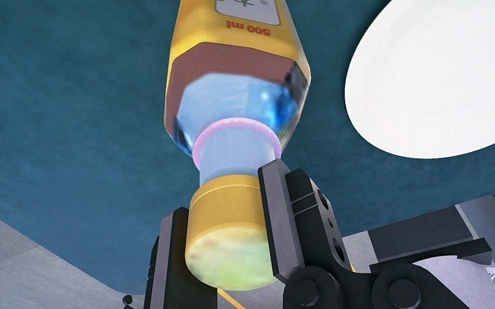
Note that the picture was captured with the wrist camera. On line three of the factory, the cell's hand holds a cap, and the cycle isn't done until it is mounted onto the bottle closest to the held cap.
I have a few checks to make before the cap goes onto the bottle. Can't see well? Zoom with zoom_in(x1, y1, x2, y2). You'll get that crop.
zoom_in(140, 140, 300, 300)
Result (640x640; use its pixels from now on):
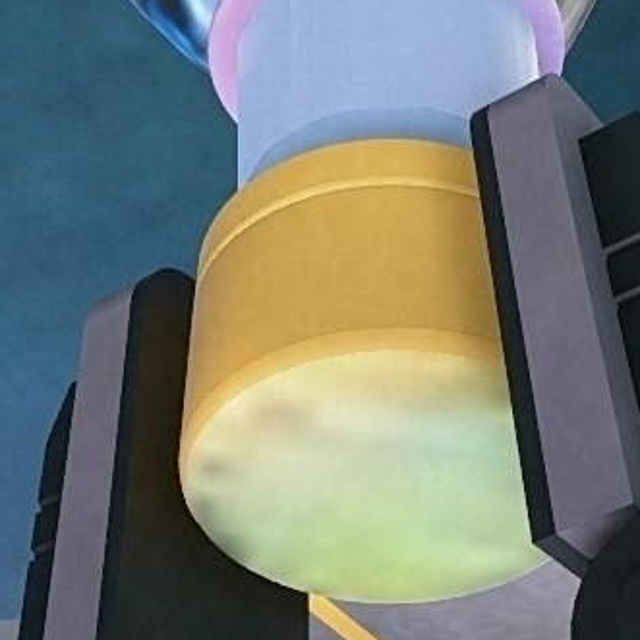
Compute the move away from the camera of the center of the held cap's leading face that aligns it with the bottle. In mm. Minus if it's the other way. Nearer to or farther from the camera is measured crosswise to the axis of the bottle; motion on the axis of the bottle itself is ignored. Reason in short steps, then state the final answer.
Leading end at [390, 279], bottle at [394, 216]
Gap along the axis ≈ 5.0 mm
Pushed straight on, it lands at [389, 233]
Its miss has a component of 16.1 px away from the camera
Scale that way ≈ 7.57 px/mm
Offset = 16.1 / 7.57 = 2.1 mm
Answer: -2.1
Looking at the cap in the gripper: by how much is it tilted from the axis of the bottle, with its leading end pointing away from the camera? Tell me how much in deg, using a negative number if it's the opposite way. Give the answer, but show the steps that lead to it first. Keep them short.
If it were straight, the cap would be seen about 52° from end-on
It's seen about 47° from end-on
Its back end leans 52 - 47 = 5° toward the camera, so its leading end points away from the camera
Answer: 5
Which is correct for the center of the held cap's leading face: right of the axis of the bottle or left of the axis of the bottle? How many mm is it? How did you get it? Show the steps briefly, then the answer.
Leading end at [390, 279], bottle at [394, 216]
Gap along the axis ≈ 5.0 mm
Pushed straight on, it lands at [389, 233]
Its miss has a component of 5.0 px left
Scale that way ≈ 11.62 px/mm
Offset = 5.0 / 11.62 = 0.4 mm
Answer: 0.4 mm left
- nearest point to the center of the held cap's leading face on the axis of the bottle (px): [395, 262]
